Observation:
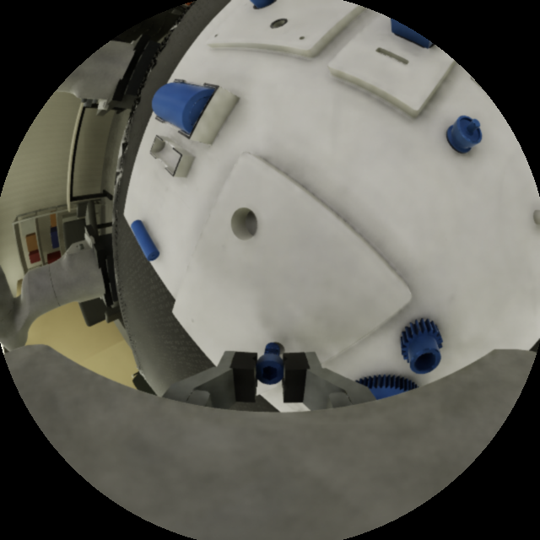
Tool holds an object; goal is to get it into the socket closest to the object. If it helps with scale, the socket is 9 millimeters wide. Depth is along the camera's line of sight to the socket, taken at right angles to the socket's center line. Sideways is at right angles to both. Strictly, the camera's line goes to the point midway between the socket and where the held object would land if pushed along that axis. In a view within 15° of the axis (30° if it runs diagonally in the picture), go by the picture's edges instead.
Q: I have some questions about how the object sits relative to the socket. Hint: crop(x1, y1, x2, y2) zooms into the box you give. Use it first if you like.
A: crop(190, 300, 290, 400)
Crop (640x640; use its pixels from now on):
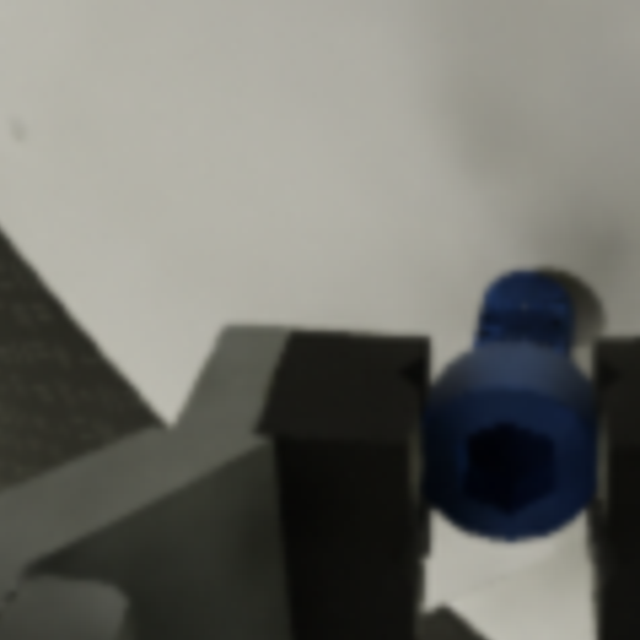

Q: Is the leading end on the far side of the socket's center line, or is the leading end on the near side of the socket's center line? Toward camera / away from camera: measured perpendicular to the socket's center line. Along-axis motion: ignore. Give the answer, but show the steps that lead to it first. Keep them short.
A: Leading end at x=527, y=310, socket at x=560, y=309
Gap along the axis ≈ 5.4 mm
Pushed straight in, it lands at x=556, y=276
Its miss has a component of 22.9 px to the near side
Scale that way ≈ 7.43 px/mm
Offset = 22.9 / 7.43 = 3.1 mm
Final answer: near side

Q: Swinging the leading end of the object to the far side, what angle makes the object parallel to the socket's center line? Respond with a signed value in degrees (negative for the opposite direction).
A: -28
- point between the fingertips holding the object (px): x=511, y=408
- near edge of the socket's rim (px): x=582, y=283
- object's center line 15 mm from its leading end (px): x=517, y=384
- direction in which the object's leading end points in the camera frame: [0.06, 0.01, 1.00]
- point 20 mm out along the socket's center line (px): x=447, y=445
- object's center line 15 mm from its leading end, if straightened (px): x=437, y=414
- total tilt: 31°
